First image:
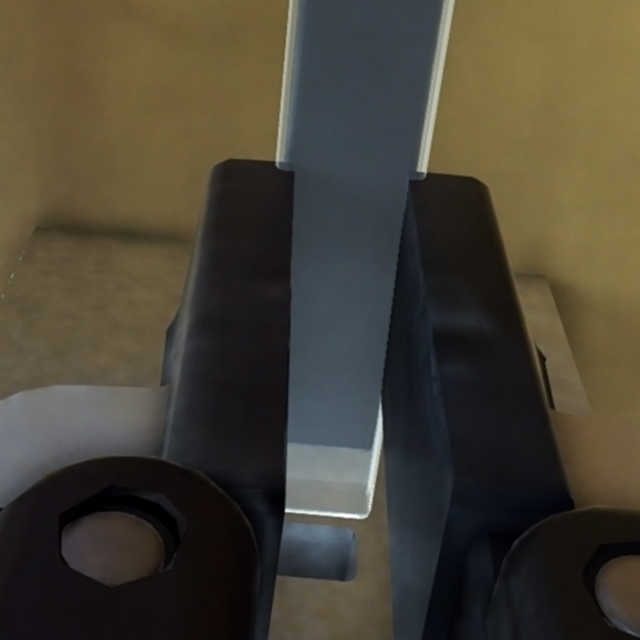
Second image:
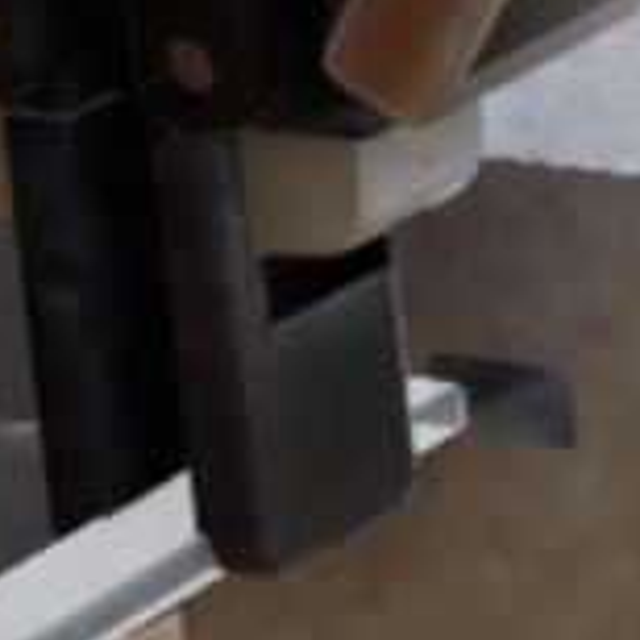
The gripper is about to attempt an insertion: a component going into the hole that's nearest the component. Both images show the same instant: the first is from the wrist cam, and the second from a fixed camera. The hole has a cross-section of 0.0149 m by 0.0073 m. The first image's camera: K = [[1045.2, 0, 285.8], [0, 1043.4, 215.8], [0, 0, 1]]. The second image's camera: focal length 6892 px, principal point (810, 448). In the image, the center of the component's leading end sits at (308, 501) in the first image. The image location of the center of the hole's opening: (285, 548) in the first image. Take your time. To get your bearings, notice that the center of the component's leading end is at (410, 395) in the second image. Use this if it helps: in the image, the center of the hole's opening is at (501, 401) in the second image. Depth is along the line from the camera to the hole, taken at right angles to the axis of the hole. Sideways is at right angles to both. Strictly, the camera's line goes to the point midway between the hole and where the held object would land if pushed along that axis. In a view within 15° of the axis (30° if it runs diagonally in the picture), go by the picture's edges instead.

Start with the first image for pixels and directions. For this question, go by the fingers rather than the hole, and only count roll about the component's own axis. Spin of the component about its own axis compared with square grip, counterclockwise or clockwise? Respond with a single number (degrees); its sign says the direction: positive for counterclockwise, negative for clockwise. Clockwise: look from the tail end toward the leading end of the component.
-1
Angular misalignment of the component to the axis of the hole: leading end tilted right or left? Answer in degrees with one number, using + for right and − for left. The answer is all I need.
1
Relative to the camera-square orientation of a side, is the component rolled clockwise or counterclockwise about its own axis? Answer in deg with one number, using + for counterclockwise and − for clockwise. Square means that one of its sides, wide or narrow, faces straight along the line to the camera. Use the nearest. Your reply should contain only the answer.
4
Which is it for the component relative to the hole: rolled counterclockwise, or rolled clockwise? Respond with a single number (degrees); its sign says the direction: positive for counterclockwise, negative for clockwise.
-1
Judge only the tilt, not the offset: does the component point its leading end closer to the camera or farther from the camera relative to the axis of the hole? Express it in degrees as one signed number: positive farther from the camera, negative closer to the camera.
-1
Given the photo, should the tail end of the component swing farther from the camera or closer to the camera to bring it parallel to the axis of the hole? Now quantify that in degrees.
1 degree closer
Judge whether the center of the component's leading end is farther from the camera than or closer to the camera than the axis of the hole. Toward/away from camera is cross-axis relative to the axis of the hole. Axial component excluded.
closer
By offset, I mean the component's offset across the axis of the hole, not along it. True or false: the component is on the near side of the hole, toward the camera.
True
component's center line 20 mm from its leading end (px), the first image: (329, 329)
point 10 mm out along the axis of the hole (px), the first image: (295, 477)
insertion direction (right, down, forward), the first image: [-0.09, 0.86, 0.50]
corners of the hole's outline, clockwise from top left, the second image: (426, 350), (569, 371), (577, 451), (434, 430)
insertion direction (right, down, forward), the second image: [0.53, -0.33, 0.78]
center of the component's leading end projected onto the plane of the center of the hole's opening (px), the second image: (484, 353)
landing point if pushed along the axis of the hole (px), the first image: (297, 581)
